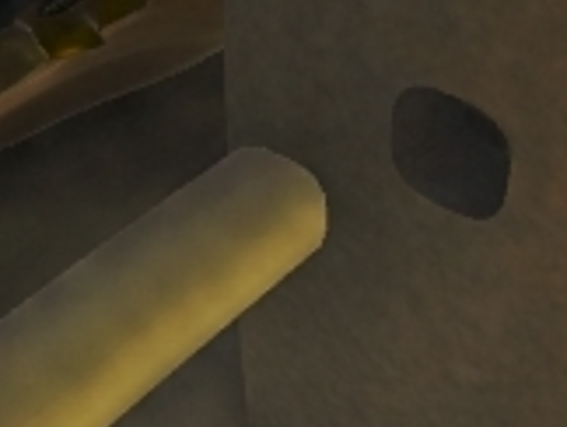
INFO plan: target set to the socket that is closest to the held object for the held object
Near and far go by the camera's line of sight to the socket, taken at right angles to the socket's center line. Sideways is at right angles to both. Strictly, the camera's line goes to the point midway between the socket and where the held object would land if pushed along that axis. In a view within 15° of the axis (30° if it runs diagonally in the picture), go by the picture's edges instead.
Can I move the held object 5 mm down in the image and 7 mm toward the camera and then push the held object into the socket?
Not yet. Tilt the held object's rear end 4.8 deg up in the image, pivoting on its leading end. Then make that move, and slide it straight in.
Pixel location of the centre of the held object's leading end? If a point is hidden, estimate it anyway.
[286, 191]
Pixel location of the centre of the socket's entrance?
[447, 153]
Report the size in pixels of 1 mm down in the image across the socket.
10.7
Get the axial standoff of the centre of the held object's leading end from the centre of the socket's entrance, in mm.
13 mm
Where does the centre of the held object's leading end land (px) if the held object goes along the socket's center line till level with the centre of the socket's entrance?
[376, 137]
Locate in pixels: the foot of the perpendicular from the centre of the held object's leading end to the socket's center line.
[359, 213]
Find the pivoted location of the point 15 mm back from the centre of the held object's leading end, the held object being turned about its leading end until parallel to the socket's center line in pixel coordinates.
[158, 271]
